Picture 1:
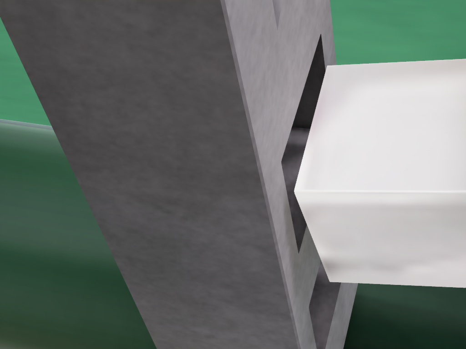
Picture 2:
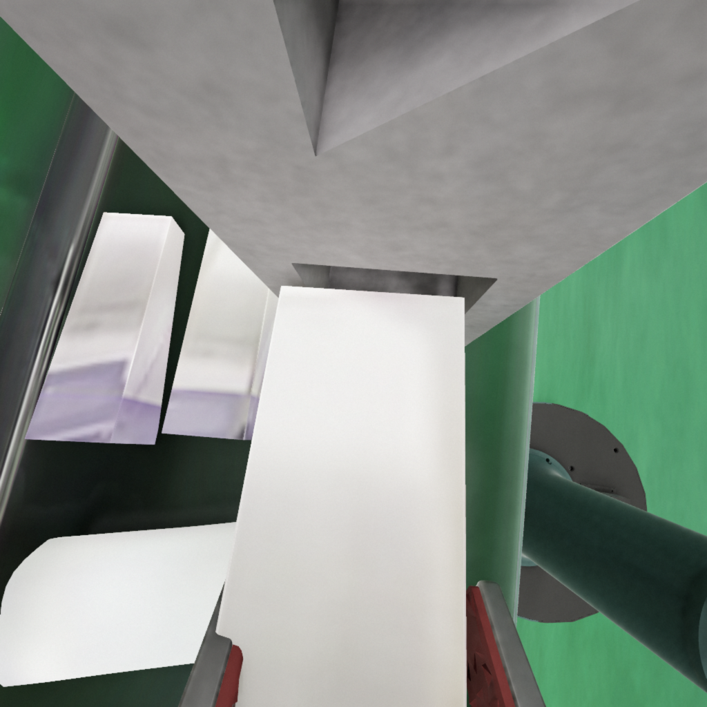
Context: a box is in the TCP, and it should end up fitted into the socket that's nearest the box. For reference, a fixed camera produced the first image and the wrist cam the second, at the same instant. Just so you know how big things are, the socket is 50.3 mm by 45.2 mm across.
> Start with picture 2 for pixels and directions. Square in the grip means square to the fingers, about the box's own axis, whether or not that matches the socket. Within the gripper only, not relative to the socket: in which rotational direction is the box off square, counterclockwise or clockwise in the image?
Counterclockwise
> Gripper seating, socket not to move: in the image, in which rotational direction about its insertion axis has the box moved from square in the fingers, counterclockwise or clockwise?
Counterclockwise
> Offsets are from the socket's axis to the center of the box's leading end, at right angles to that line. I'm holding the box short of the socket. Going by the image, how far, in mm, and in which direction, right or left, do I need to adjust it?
5.1 mm, right
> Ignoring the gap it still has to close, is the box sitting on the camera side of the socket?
No
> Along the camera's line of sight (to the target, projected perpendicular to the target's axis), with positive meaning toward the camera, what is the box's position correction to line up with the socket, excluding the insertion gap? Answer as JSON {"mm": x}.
{"mm": 6.7}
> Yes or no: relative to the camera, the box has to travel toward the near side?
Yes
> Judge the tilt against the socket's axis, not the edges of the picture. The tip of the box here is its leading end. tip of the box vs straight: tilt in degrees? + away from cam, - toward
+9°
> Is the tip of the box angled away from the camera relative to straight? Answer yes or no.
yes
